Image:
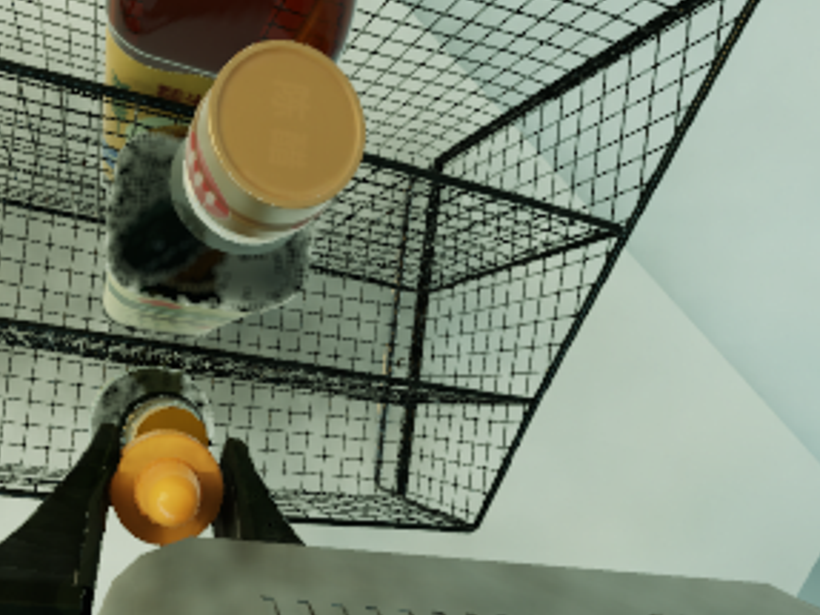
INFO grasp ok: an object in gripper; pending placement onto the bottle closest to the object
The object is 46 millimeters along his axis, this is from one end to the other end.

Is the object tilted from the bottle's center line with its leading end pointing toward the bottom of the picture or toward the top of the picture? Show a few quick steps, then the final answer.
Leading end at (164, 483)
30 mm back along its center line: (171, 495)
If it were straight, that would be at (178, 504)
The difference has a component of 8.7 px toward the top of the picture
At about 4.02 px/mm, that's 8.7 / 4.02 = 2.2 mm
Its back end leans asin(2.2 / 30) = 4° that way, so its leading end points toward the bottom of the picture
Answer: down
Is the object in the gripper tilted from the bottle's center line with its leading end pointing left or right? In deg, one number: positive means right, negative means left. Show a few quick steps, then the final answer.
Leading end at (164, 483)
30 mm back along its center line: (171, 495)
If it were straight, that would be at (178, 504)
The difference has a component of 7.0 px left
At about 4.04 px/mm, that's 7.0 / 4.04 = 1.7 mm
Its back end leans asin(1.7 / 30) = 3° that way, so its leading end points right
Answer: 3
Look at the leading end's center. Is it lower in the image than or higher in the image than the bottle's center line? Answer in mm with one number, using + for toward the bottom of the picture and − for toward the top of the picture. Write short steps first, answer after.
Leading end at (164, 483), bottle at (171, 444)
Gap along the axis ≈ 24.6 mm
Pushed straight on, it lands at (156, 470)
Its miss has a component of 25.1 px toward the bottom of the picture
Scale that way ≈ 2.95 px/mm
Offset = 25.1 / 2.95 = 8.5 mm
Answer: 8.5
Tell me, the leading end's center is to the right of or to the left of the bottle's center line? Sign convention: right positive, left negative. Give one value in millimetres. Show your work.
Leading end at (164, 483), bottle at (171, 444)
Gap along the axis ≈ 24.6 mm
Pushed straight on, it lands at (156, 470)
Its miss has a component of 15.5 px left
Scale that way ≈ 2.97 px/mm
Offset = 15.5 / 2.97 = 5.2 mm
Answer: -5.2
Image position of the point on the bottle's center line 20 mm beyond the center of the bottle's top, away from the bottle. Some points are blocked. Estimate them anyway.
(180, 452)
